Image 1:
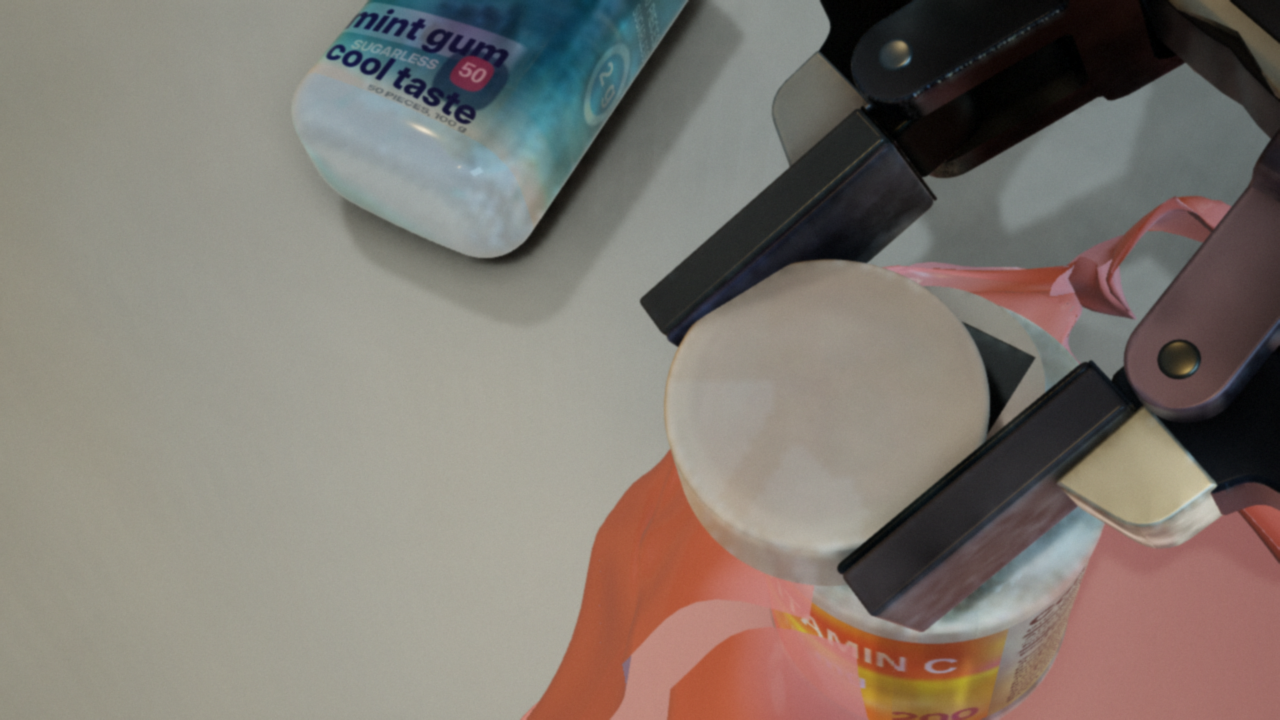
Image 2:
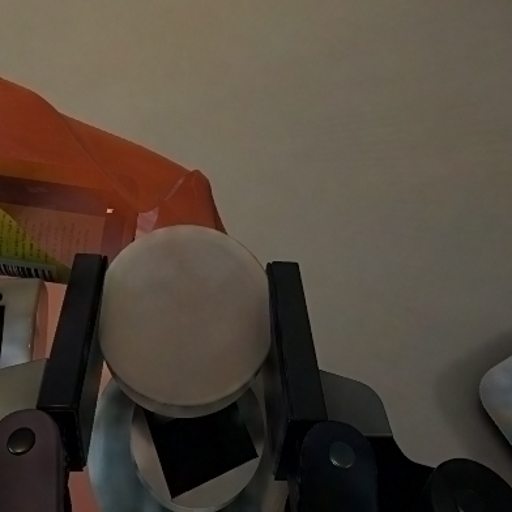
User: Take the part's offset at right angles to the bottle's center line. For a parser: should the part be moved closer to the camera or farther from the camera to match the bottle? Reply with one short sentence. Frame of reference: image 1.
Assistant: It should be moved farther from the camera.

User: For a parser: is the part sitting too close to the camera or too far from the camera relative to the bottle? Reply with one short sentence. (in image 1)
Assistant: It is too close to the camera.

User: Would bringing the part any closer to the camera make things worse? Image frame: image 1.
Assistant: Yes

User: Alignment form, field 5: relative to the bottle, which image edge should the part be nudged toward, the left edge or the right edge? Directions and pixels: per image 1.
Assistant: Right edge

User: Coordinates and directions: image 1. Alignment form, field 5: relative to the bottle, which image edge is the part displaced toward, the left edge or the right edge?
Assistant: Left edge

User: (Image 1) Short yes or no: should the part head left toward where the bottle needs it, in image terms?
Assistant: No
